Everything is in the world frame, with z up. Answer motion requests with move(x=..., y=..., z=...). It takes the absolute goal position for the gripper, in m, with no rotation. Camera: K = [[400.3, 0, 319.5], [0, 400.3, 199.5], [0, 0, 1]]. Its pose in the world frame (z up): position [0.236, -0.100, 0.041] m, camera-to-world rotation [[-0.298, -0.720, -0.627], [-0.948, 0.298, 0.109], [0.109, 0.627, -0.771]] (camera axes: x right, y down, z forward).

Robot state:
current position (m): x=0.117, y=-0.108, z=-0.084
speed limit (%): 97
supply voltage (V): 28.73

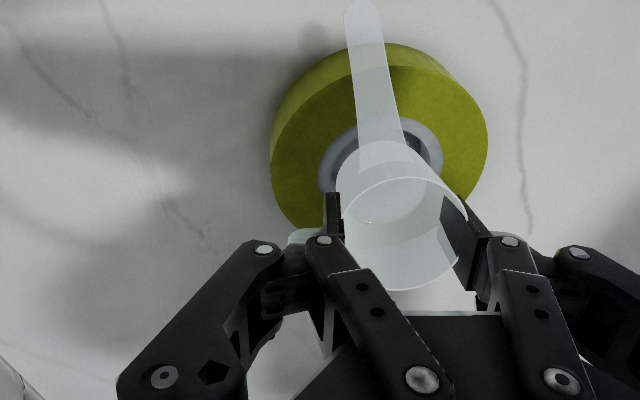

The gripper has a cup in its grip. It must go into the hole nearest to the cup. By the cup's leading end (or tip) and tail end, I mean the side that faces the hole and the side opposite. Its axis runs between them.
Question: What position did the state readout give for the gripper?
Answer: x=0.117, y=-0.108, z=-0.084
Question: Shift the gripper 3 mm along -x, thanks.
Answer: move(x=0.114, y=-0.108, z=-0.084)
